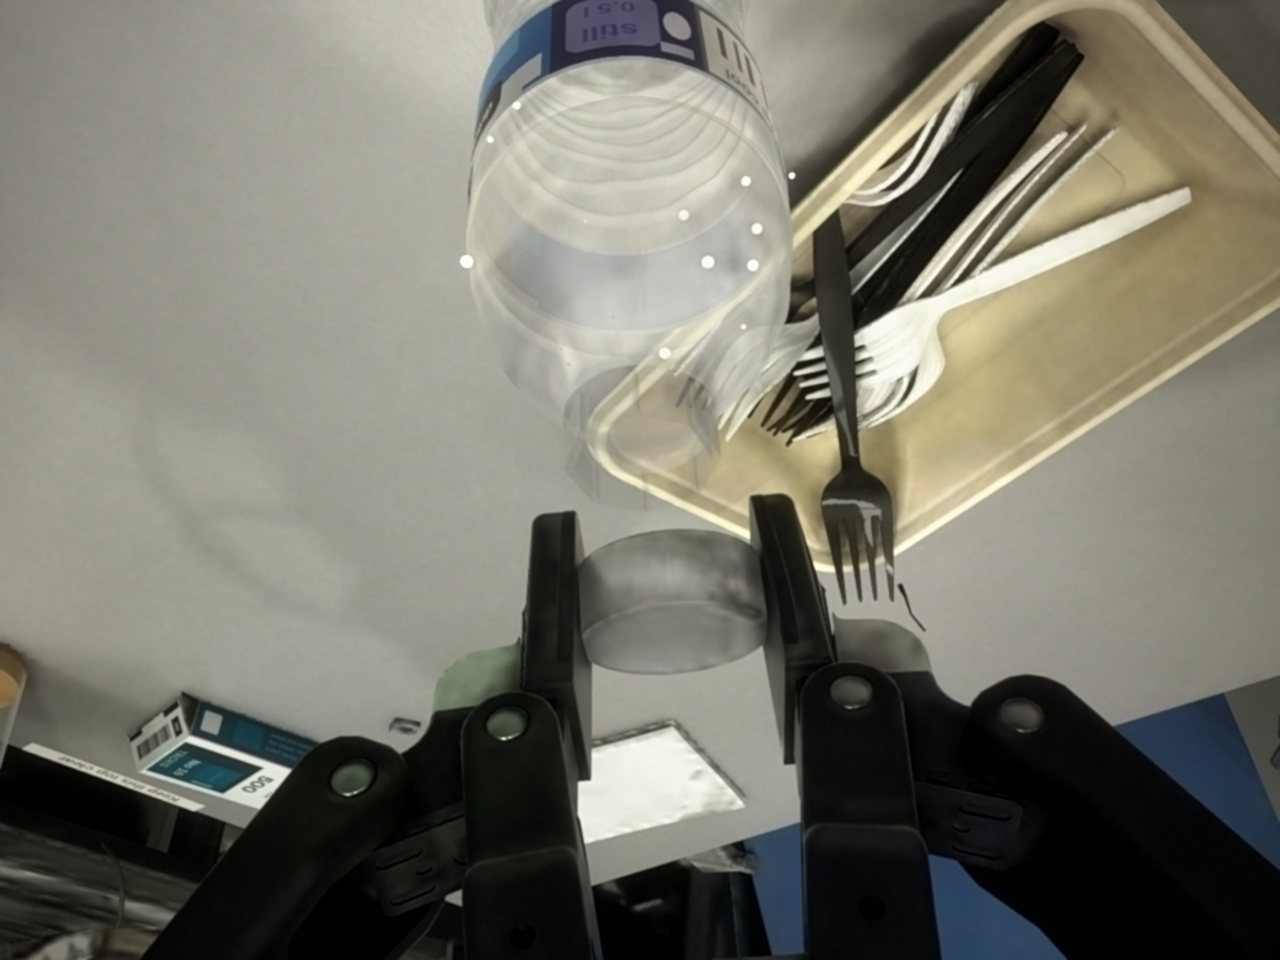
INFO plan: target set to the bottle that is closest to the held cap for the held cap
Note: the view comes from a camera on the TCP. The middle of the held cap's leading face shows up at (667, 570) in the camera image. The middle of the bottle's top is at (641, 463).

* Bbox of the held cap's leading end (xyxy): [573, 525, 762, 609]
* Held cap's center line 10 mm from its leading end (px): (673, 630)
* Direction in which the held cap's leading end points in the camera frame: [-0.07, -0.86, 0.51]
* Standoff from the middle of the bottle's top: 12 mm
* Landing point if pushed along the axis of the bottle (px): (663, 512)
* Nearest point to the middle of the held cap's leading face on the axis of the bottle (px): (645, 523)
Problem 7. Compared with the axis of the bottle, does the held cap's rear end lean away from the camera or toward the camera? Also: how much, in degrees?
10.1 degrees away
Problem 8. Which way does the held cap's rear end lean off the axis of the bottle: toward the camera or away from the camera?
Away
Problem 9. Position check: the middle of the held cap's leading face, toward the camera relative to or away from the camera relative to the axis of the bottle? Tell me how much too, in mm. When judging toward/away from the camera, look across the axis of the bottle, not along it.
12 mm away
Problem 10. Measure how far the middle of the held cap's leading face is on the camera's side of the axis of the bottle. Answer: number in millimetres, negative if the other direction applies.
-12
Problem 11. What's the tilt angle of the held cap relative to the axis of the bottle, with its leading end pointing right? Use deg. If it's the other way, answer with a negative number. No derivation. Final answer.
-1.5
